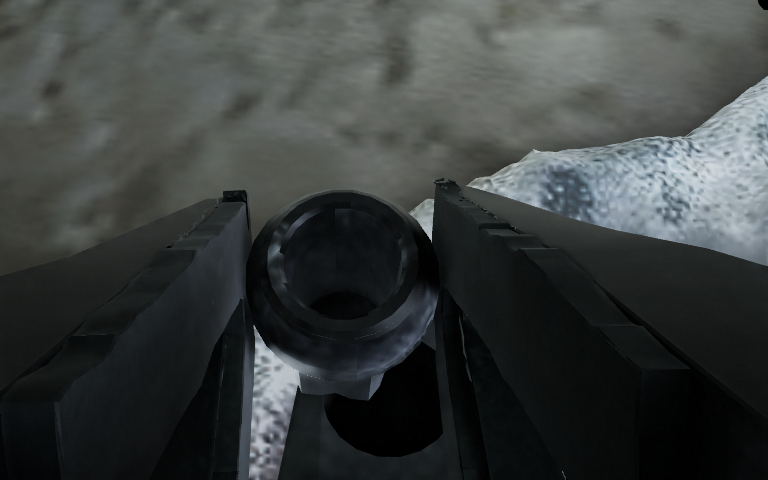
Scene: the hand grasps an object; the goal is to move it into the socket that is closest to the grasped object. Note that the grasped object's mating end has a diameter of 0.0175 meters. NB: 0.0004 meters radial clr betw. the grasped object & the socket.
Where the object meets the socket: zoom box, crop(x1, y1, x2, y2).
crop(140, 80, 540, 480)
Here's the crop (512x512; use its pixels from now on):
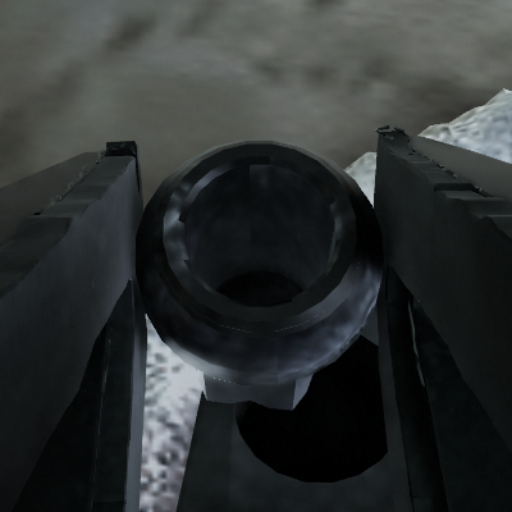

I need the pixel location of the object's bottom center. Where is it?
(258, 336)

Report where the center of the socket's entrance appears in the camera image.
(319, 400)

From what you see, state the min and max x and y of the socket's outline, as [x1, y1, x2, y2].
[233, 325, 405, 482]

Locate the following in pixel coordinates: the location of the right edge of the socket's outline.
(405, 404)

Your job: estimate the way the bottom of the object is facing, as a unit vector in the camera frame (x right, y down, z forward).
[-0.05, 0.42, 0.91]

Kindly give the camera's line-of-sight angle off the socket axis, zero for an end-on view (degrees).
25

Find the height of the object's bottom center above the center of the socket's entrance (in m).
0.0065

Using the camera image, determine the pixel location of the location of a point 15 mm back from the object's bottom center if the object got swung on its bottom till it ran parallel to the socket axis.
(258, 260)

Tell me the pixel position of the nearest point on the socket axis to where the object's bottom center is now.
(321, 373)

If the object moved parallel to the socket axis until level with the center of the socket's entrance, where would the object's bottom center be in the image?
(259, 364)

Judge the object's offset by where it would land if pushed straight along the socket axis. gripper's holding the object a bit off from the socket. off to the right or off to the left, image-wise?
to the left

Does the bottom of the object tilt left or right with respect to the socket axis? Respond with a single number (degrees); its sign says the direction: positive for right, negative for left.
-1

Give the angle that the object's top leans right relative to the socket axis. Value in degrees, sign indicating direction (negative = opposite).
1

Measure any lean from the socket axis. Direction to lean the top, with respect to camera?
Away from the camera.

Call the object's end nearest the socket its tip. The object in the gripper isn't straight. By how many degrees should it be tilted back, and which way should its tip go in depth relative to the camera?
10°, tip toward the camera

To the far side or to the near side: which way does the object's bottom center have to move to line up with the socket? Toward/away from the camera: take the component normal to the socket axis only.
Near side
